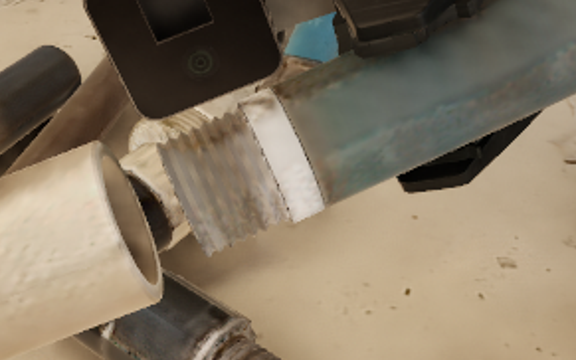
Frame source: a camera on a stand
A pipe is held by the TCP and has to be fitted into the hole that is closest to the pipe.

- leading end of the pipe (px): (181, 200)
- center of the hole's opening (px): (130, 220)
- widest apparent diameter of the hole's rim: 133 px
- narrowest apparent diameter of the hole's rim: 26 px
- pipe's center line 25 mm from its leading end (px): (325, 135)
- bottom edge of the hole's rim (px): (155, 282)
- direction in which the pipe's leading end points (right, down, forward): [-0.91, 0.41, -0.03]
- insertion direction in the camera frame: [-0.93, 0.36, 0.04]
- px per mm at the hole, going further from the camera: 1.2
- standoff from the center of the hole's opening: 8.7 mm
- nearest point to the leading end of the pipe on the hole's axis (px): (181, 200)
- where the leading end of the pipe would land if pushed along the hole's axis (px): (130, 220)
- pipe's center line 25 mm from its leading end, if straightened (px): (329, 143)
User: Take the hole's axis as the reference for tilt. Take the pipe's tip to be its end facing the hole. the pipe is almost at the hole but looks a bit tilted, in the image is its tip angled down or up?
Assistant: its tip is angled down.
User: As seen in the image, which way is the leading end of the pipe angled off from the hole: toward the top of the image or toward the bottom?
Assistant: bottom
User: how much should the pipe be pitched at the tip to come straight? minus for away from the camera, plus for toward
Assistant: -4°
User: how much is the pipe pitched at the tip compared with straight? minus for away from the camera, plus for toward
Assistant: +4°
